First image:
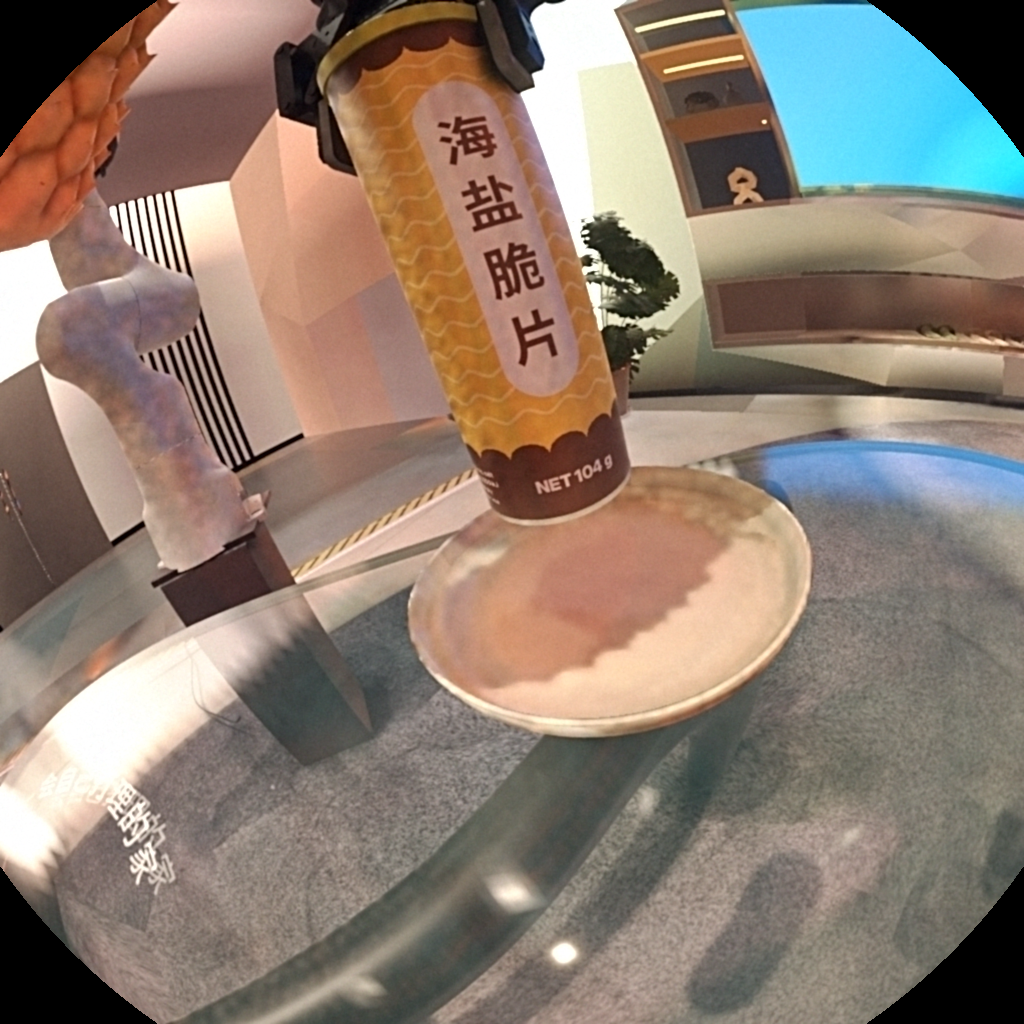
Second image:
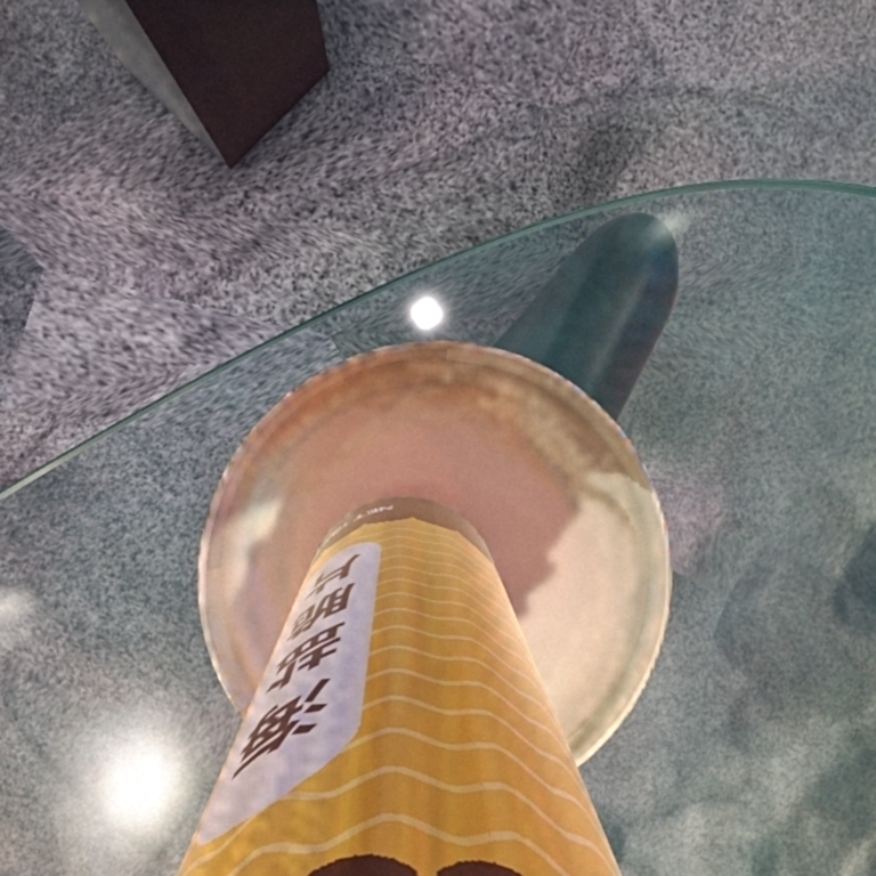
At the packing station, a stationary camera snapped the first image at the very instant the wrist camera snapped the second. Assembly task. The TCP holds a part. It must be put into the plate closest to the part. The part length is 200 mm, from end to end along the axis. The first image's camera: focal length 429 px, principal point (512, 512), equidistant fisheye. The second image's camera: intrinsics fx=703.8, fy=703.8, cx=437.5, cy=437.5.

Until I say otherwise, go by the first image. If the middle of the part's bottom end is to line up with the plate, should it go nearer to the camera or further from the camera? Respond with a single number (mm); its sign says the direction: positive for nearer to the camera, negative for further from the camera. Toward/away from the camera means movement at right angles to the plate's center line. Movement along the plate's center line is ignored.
8.2

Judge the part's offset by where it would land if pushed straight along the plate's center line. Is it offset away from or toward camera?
Away

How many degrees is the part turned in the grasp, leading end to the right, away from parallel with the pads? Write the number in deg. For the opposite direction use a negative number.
-1

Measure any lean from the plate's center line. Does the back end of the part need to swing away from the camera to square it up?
Yes

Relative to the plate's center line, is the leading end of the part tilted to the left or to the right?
Right

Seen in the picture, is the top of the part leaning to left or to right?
left
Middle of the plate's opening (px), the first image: (602, 549)
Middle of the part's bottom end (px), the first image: (558, 479)
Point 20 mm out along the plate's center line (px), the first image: (595, 513)
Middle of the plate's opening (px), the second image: (439, 578)
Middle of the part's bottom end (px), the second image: (403, 587)
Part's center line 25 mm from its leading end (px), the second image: (402, 613)
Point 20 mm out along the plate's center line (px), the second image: (442, 588)
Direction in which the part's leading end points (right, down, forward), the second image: [-0.05, -0.13, 0.99]
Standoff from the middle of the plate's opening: 36.8 mm
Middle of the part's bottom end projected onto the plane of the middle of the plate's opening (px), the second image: (402, 569)
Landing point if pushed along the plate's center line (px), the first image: (574, 546)
